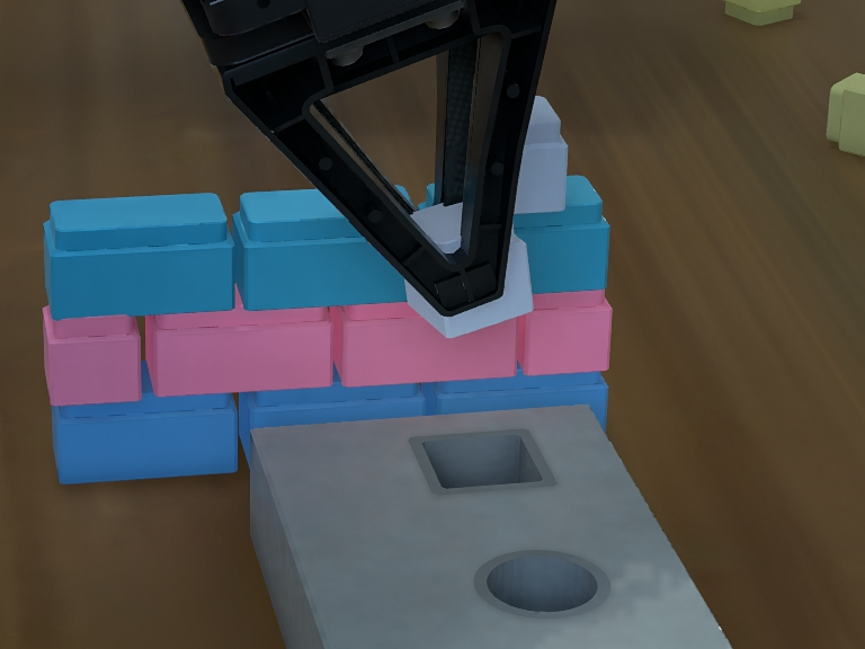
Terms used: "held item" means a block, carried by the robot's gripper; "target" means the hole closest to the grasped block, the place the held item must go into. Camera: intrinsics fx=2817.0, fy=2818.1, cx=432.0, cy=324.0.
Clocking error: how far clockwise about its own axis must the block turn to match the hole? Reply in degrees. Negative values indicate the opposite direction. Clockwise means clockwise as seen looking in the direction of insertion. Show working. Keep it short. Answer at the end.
Across its lower end, its midline runs from (427, 322) to (513, 293)
Matched to the hole, that would run from (423, 317) to (517, 297)
So it's rolled about 13° counterclockwise
=> +13
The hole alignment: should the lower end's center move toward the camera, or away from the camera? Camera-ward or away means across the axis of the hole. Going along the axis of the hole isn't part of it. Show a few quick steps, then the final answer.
Lower end at (470, 307), hole at (481, 461)
Gap along the axis ≈ 32.2 mm
Pushed straight in, it lands at (465, 446)
Its miss has a component of 13.8 px away from the camera
Scale that way ≈ 2.19 px/mm
Offset = 13.8 / 2.19 = 6.3 mm
=> toward
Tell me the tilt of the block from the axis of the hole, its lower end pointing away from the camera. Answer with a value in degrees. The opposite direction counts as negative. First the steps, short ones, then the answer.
Lower end at (470, 307)
20 mm back along its center line: (459, 220)
If it were straight, that would be at (473, 217)
The difference has a component of 2.2 px toward the camera
At about 1.9 px/mm, that's 2.2 / 1.9 = 1.2 mm
Its rear end leans asin(1.2 / 20) = 3° that way, so its lower end points away from the camera
=> +3
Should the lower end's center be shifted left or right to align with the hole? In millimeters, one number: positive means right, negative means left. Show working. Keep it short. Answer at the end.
Lower end at (470, 307), hole at (481, 461)
Gap along the axis ≈ 32.2 mm
Pushed straight in, it lands at (465, 446)
Its miss has a component of 16.7 px left
Scale that way ≈ 4.77 px/mm
Offset = 16.7 / 4.77 = 3.5 mm
=> +3.5
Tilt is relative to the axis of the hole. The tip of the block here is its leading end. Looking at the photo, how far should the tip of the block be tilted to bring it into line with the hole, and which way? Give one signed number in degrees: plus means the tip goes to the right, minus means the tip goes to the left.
-8°
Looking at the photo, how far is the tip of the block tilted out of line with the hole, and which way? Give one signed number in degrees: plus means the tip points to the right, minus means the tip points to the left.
8°
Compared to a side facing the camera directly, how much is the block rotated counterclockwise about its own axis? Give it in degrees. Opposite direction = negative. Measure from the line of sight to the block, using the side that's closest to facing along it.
+23
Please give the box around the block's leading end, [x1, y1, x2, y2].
[406, 275, 535, 340]
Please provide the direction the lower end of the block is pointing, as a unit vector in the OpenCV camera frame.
[0.12, 0.88, 0.46]
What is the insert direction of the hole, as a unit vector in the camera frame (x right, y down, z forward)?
[-0.03, 0.91, 0.42]
